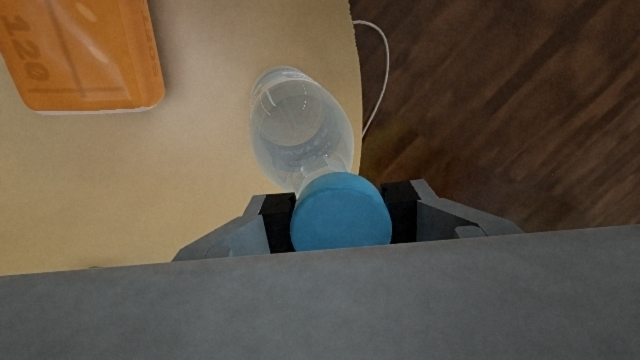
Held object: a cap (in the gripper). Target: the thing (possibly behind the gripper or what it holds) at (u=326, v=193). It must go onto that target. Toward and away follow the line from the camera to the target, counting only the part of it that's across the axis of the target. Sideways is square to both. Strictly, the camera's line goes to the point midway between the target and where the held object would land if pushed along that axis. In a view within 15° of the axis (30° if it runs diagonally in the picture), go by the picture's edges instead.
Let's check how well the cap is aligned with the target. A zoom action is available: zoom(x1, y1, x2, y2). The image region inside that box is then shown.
zoom(240, 120, 410, 290)
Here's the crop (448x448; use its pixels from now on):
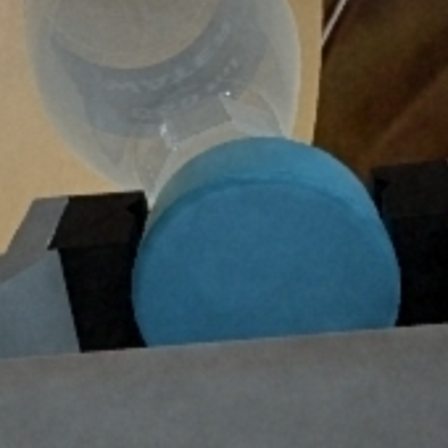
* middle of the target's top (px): [227, 193]
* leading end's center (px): [262, 246]
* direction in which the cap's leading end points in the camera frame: [0.04, -0.31, 0.95]
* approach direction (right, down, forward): [-0.20, -0.43, 0.88]
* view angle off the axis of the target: 31.1 degrees
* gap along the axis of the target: 23.7 mm
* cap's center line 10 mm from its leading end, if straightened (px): [283, 289]
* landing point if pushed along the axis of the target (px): [223, 167]
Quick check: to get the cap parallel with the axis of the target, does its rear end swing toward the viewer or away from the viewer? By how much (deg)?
12.9 degrees away
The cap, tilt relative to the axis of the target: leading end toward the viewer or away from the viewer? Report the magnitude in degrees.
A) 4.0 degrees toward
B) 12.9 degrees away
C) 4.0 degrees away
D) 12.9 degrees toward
B
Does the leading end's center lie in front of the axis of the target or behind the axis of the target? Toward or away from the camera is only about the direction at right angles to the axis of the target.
in front
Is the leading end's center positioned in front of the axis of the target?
yes
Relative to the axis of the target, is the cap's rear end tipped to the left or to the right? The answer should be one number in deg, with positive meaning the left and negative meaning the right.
9.2
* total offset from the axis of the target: 4.9 mm
